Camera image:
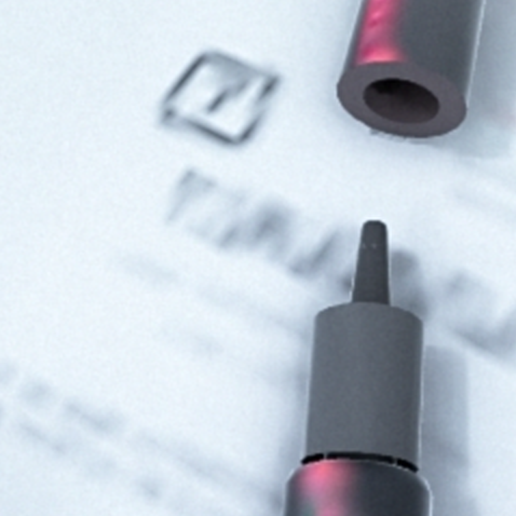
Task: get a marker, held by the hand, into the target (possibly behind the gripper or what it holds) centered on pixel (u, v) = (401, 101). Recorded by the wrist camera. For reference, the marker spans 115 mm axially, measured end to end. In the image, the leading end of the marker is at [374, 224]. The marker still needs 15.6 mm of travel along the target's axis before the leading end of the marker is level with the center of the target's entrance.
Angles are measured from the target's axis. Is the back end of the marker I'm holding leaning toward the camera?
Yes.

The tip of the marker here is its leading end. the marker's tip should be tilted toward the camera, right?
yes

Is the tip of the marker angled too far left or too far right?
Too far left

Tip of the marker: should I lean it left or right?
Right.

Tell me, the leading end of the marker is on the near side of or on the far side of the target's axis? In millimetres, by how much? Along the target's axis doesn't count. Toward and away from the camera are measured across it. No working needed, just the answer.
2.1 mm to the far side

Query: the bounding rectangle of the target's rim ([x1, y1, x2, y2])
[362, 78, 440, 123]

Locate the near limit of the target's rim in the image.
[406, 79]

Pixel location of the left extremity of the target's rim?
[362, 93]

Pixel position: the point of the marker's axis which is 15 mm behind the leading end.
[367, 349]

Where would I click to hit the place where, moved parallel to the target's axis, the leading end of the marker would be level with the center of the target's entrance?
[399, 111]

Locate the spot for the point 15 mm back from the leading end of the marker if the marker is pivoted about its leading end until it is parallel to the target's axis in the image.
[347, 350]

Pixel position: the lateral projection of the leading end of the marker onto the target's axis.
[376, 216]
